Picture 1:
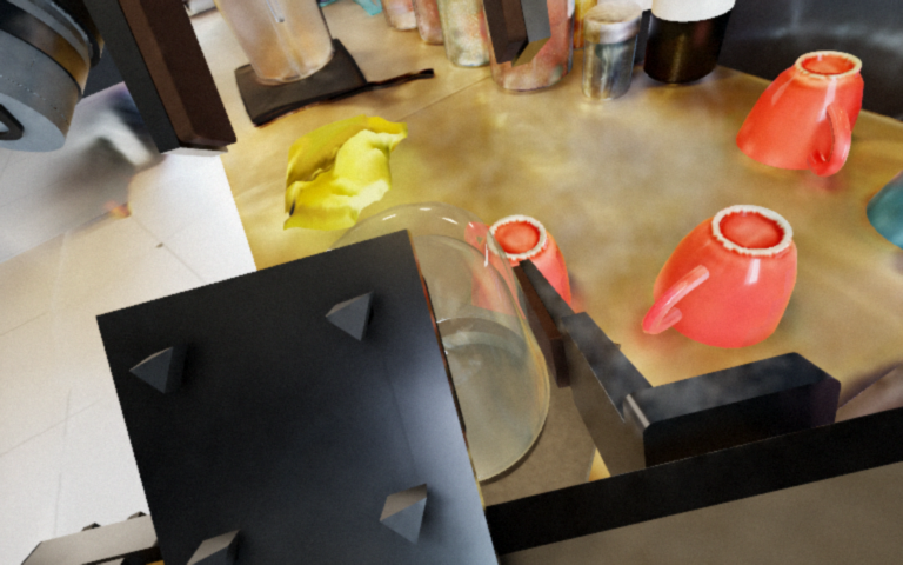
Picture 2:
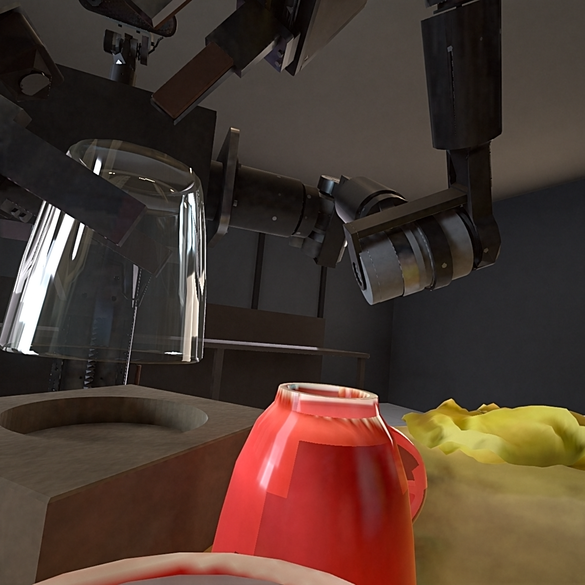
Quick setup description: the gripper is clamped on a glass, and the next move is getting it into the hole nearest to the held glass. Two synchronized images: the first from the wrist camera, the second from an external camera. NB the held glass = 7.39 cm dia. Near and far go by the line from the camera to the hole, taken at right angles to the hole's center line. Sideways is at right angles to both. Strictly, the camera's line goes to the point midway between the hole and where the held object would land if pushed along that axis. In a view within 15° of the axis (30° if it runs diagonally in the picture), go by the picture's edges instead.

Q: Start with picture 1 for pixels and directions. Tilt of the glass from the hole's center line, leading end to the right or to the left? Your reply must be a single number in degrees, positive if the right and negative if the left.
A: +1

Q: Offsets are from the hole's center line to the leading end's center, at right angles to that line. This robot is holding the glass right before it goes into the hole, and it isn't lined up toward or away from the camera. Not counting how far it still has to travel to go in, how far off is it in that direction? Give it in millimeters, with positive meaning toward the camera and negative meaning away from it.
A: +4.6 mm

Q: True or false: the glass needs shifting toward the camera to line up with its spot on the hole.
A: False
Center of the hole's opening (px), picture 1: [465, 400]
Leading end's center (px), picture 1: [459, 388]
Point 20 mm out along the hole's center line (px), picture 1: [457, 382]
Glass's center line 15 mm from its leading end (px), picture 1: [451, 373]
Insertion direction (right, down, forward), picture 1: [0.20, 0.61, 0.77]
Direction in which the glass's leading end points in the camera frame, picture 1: [0.21, 0.61, 0.76]
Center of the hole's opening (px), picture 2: [113, 413]
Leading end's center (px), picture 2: [109, 354]
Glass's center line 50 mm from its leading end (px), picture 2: [128, 236]
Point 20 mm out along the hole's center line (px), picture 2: [120, 363]
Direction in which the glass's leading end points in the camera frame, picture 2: [-0.10, 0.99, -0.13]
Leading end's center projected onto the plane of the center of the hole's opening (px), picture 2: [101, 413]
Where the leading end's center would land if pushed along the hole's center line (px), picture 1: [468, 409]
